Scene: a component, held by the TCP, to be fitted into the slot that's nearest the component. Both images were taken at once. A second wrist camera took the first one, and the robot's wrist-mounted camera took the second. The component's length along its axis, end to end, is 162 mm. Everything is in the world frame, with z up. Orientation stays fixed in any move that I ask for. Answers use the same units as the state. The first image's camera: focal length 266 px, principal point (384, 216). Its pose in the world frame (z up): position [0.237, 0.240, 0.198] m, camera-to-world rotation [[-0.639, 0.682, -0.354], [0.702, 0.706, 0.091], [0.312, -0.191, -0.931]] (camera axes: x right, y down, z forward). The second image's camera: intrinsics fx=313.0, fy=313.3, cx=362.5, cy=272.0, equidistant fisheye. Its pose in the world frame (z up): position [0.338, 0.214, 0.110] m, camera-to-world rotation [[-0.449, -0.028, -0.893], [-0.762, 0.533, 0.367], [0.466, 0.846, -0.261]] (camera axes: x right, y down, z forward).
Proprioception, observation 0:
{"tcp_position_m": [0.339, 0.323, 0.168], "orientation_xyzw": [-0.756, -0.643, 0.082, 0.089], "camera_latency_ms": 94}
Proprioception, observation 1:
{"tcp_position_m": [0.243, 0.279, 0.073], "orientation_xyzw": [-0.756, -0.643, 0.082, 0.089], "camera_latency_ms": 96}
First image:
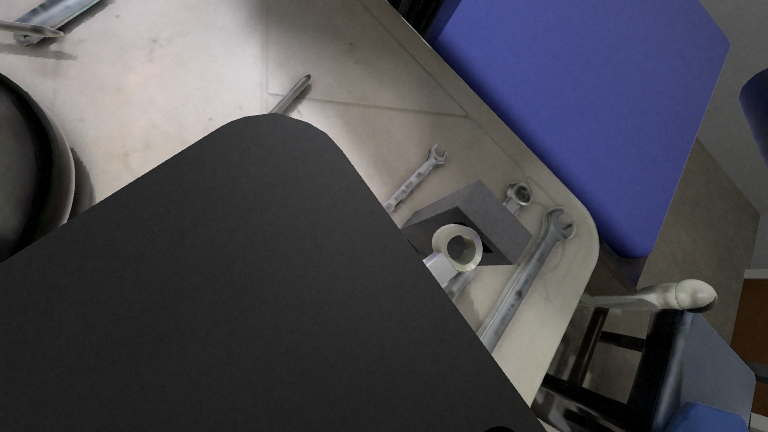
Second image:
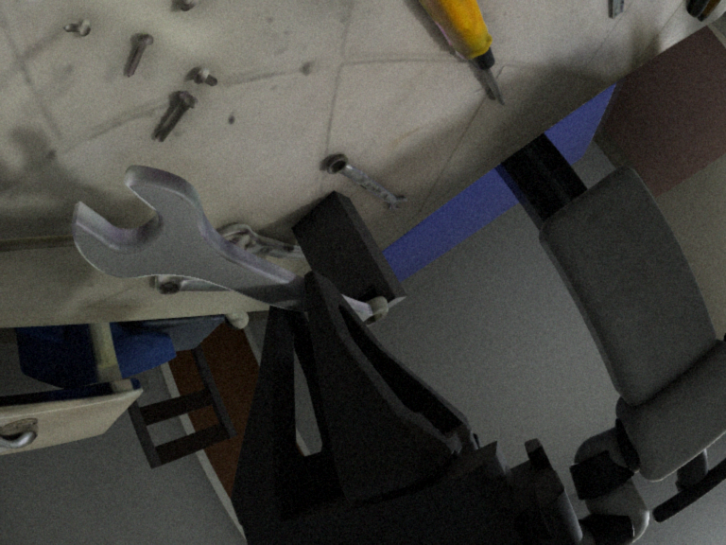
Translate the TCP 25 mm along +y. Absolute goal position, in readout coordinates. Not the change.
[0.243, 0.304, 0.073]
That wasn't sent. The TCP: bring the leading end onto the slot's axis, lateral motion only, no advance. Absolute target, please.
[0.243, 0.286, 0.058]
